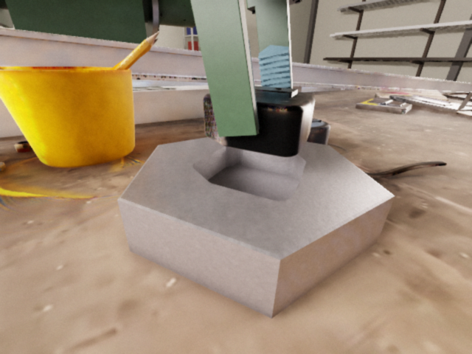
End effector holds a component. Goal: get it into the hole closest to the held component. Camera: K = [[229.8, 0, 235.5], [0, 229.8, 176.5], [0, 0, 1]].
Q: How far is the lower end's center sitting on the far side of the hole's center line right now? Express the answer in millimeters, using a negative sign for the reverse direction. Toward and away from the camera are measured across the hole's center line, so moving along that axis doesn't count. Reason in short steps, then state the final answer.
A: Lower end at (259, 135), hole at (251, 164)
Gap along the axis ≈ 15.3 mm
Pushed straight in, it lands at (258, 154)
Its miss has a component of 9.9 px further from the camera
Scale that way ≈ 0.51 px/mm
Offset = 9.9 / 0.51 = 19.4 mm
=> 19.4
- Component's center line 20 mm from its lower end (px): (261, 107)
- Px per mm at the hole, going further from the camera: 0.6
